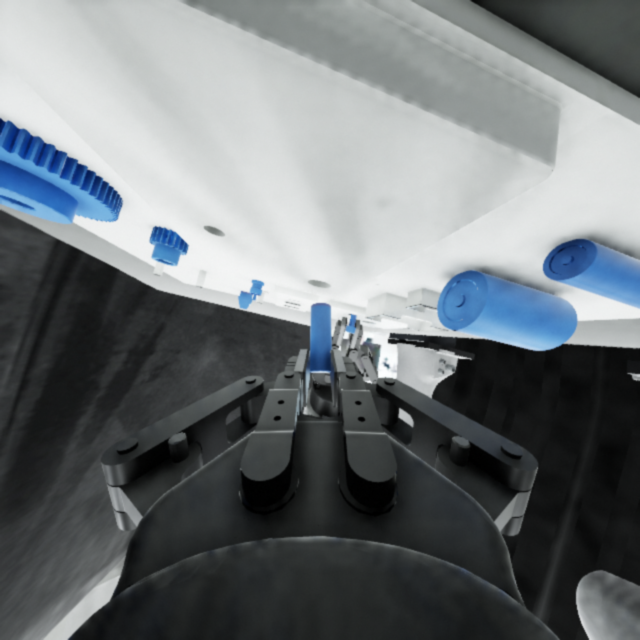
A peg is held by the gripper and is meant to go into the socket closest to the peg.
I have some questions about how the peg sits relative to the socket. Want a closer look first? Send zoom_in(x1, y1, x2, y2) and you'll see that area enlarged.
zoom_in(240, 260, 360, 380)
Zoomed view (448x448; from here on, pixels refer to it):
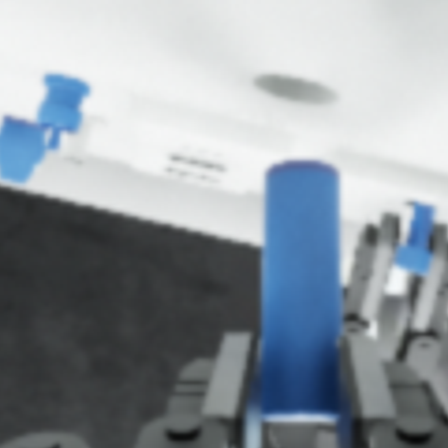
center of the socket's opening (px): (296, 90)
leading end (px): (302, 172)
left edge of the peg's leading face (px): (263, 171)
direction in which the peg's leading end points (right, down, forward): [0.00, -0.95, 0.30]
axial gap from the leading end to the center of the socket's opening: 12.1 mm
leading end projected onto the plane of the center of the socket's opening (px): (313, 116)
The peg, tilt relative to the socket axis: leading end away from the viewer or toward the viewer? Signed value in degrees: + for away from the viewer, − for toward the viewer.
12
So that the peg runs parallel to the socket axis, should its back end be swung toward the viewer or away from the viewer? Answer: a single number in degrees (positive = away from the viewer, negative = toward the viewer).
12
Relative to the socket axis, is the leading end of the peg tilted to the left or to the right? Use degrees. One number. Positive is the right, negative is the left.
-11
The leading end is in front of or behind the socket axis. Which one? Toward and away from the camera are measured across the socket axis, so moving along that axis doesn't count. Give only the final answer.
behind
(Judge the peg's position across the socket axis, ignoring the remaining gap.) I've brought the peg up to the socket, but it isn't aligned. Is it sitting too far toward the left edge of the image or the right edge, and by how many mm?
The right edge, 4.4 mm
